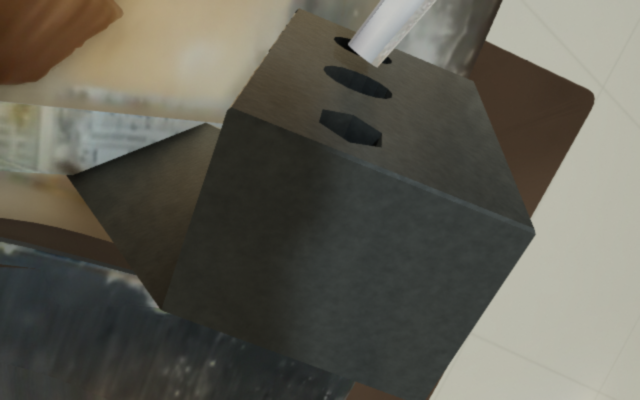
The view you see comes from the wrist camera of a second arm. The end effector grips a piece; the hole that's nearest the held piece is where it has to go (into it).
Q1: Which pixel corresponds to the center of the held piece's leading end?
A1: [362, 56]

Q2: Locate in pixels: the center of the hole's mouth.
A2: [358, 81]

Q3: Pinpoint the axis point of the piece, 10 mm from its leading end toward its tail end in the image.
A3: [401, 7]

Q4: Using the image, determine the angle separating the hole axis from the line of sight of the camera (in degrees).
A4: 73.6°

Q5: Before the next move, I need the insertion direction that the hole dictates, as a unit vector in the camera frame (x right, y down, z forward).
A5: [-0.36, 0.81, 0.47]

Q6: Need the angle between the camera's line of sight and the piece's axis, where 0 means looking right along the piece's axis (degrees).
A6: 81.5°

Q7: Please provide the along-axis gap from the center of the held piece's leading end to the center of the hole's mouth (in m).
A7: 0.0038 m

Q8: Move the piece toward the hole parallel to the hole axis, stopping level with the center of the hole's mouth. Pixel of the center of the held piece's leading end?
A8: [353, 76]

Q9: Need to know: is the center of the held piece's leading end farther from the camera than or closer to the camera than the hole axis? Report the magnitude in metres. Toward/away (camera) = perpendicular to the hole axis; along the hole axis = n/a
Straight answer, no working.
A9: Farther, 0.0018 m

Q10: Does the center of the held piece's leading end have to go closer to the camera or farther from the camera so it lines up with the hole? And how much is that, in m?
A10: Closer, 0.0018 m

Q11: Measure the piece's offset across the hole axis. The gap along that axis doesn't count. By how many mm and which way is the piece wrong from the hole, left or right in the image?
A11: 1.1 mm left

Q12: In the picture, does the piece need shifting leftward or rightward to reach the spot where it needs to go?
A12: It needs shifting rightward.

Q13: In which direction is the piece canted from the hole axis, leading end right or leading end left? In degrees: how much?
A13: Left, 16.2°

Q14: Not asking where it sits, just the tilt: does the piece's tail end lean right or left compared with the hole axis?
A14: Right

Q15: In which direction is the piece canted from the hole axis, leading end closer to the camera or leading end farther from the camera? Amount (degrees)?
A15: Closer, 5.3°

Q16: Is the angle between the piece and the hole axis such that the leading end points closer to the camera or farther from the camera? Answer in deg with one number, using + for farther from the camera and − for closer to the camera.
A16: -5.3
